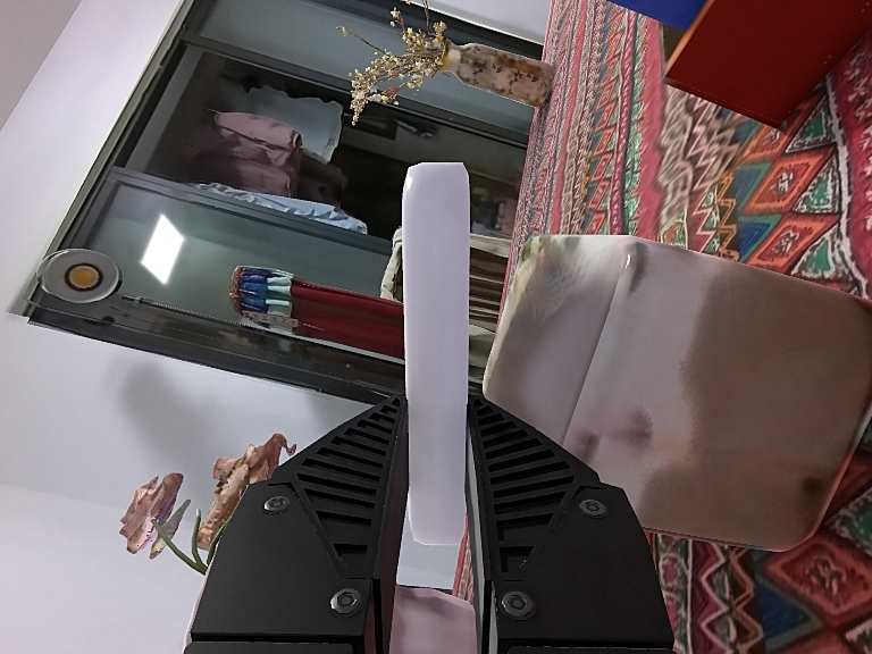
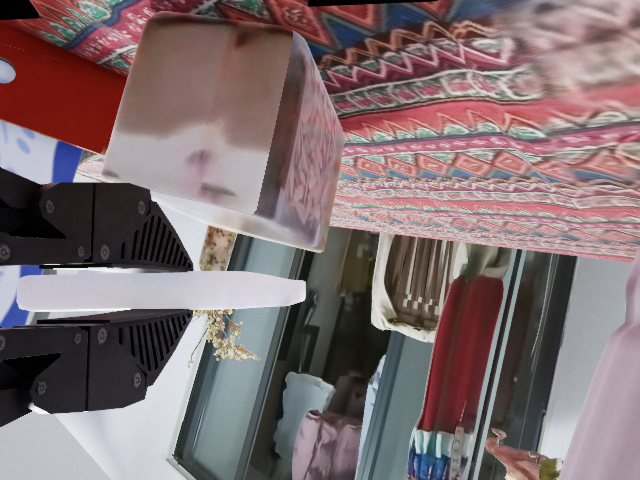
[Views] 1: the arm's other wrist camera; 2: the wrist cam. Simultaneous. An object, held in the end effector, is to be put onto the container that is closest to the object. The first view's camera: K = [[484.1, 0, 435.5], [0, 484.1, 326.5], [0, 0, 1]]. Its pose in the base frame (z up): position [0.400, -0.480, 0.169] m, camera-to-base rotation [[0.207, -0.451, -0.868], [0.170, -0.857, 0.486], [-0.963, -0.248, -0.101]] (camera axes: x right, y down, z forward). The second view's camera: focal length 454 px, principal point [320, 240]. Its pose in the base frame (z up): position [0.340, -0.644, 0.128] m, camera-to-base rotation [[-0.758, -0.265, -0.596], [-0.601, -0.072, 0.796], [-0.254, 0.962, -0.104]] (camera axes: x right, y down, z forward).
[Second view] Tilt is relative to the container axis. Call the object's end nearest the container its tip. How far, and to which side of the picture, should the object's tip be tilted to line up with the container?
15° to the right
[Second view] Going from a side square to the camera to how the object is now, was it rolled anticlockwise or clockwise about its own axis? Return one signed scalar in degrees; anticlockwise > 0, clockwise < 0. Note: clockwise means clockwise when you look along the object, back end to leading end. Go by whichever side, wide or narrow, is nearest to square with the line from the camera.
+25
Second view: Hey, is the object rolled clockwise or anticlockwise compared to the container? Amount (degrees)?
Clockwise, 4°
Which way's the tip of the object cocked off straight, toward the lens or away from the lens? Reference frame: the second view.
Away
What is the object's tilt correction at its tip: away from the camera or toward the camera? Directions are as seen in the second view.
The tip needs 4° toward the camera.
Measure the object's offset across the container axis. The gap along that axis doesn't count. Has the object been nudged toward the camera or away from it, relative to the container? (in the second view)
Toward it
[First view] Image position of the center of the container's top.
[531, 339]
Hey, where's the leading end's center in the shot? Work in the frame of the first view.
[458, 294]
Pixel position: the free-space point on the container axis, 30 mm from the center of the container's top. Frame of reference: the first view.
[471, 323]
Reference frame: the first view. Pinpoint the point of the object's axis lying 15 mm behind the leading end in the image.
[423, 294]
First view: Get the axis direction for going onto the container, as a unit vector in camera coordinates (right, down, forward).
[0.96, 0.25, 0.10]
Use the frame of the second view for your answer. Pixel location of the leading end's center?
[185, 276]
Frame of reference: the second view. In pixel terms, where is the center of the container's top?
[231, 222]
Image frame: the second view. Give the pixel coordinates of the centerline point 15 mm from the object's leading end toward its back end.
[184, 300]
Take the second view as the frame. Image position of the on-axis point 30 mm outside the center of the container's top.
[219, 266]
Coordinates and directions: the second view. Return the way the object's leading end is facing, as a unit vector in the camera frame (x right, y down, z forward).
[-0.02, -0.99, 0.11]
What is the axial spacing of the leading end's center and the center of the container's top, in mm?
41.7 mm
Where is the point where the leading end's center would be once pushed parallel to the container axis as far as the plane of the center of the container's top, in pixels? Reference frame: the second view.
[203, 213]
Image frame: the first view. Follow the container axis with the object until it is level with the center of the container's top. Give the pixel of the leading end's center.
[549, 318]
